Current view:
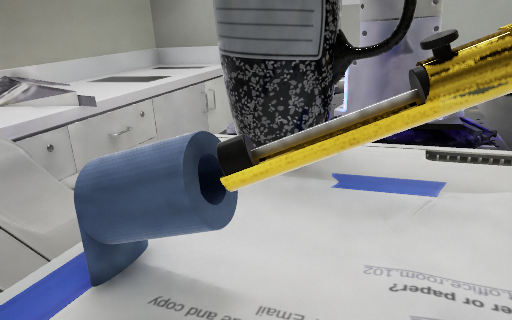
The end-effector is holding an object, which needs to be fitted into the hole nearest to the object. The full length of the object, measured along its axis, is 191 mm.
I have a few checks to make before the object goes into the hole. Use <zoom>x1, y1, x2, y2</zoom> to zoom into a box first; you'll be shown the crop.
<zoom>130, 50, 380, 300</zoom>
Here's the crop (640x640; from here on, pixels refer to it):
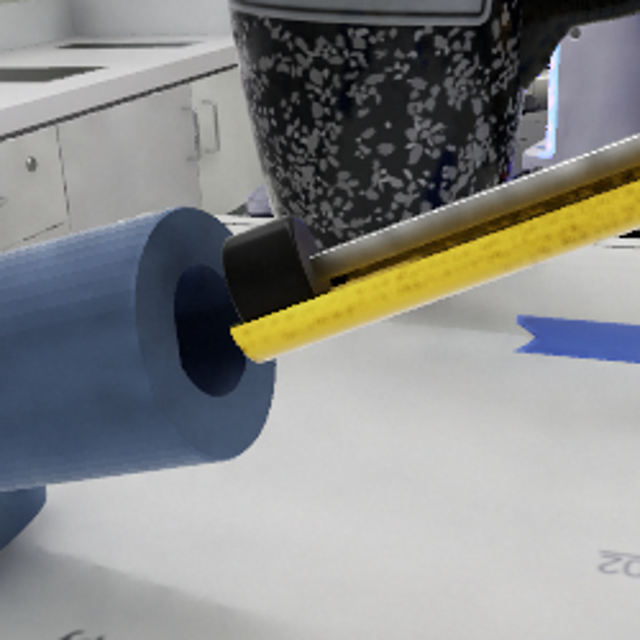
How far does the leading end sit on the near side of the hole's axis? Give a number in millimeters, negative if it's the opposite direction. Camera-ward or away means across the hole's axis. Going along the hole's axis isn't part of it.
+1.8
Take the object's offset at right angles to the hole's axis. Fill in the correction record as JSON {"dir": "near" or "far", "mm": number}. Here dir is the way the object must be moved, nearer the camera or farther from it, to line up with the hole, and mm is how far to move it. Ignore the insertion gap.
{"dir": "far", "mm": 1.8}
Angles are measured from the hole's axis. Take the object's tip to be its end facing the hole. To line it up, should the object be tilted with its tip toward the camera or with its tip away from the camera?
Tilt it 13° with its tip away from the camera.
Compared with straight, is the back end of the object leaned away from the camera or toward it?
Away from the camera
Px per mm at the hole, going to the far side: 3.8
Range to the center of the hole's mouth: 14.7 cm
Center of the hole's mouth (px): (212, 331)
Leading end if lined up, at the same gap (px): (250, 323)
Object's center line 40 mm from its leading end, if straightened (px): (526, 244)
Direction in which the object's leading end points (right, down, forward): [-0.92, 0.34, 0.21]
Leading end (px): (240, 304)
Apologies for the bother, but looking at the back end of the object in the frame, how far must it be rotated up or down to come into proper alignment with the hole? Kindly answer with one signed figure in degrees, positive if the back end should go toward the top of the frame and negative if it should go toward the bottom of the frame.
-8°
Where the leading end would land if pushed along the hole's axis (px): (201, 312)
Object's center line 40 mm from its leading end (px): (523, 199)
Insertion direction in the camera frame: [-0.88, 0.19, 0.43]
